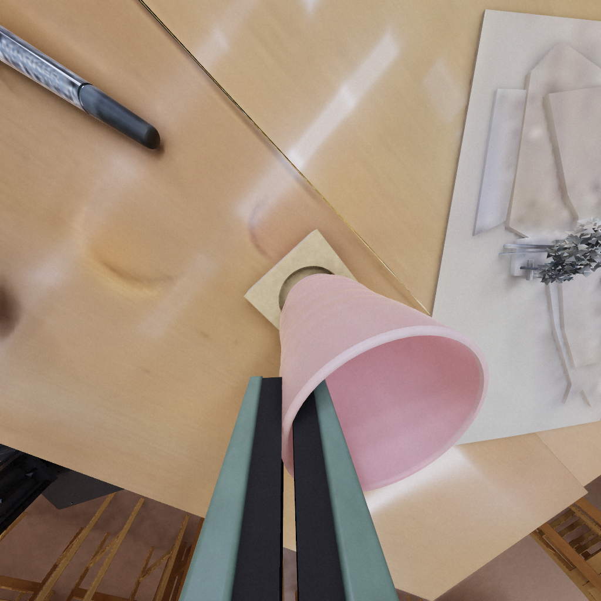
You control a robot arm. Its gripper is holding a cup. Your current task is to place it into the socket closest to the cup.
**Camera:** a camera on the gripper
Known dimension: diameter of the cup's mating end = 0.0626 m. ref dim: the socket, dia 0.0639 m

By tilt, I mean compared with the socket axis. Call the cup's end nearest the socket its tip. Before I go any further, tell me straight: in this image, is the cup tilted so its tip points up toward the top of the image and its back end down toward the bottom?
Yes

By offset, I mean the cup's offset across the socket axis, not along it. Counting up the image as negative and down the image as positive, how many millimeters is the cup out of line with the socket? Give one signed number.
+1.9 mm

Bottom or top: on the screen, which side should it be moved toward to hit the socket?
top

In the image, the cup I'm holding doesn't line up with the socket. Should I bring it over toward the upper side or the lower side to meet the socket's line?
upper

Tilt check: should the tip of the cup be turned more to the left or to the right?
right

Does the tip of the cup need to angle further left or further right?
Further right

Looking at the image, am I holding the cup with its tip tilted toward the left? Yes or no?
Yes

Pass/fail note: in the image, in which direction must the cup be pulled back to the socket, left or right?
Left

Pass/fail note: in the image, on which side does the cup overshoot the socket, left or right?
Right

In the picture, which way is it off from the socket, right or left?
right
